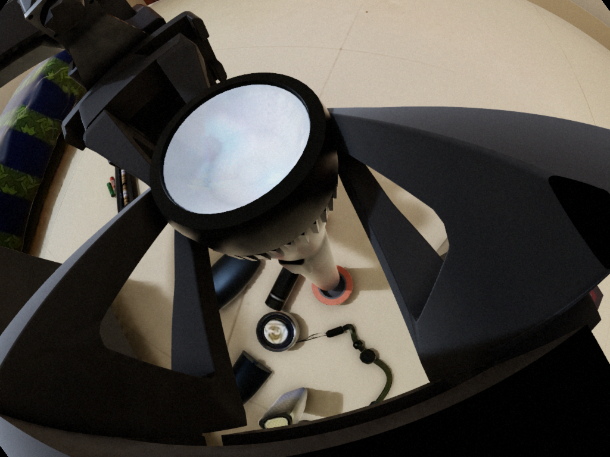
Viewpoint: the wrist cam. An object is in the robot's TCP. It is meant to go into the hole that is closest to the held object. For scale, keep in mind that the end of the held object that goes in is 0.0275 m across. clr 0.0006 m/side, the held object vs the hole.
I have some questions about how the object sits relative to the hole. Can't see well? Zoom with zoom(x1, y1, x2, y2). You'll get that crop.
zoom(250, 240, 350, 340)
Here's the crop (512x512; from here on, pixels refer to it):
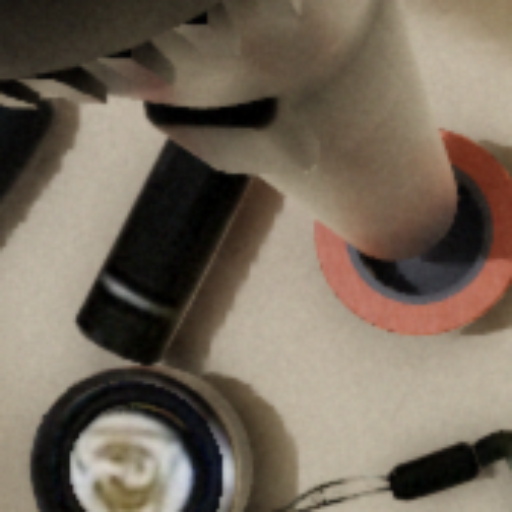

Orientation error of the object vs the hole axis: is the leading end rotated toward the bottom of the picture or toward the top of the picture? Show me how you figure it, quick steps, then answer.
Leading end at [394, 198]
50 mm back along its center line: [370, 164]
If it were straight, that would be at [369, 174]
The difference has a component of 9.6 px toward the top of the picture
At about 5.44 px/mm, that's 9.6 / 5.44 = 1.8 mm
Its back end leans asin(1.8 / 50) = 2° that way, so its leading end points toward the bottom of the picture
Final answer: Down

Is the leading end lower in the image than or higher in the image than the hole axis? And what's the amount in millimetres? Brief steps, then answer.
Leading end at [394, 198], hole at [418, 230]
Gap along the axis ≈ 4.7 mm
Pushed straight in, it lands at [396, 200]
Its miss has a component of 30.8 px toward the top of the picture
Scale that way ≈ 4.47 px/mm
Offset = 30.8 / 4.47 = 6.9 mm
Final answer: Higher, 6.9 mm

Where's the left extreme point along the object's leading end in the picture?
[332, 199]

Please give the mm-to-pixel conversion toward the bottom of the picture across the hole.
4.5

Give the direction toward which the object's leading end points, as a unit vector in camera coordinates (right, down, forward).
[0.17, 0.31, 0.94]
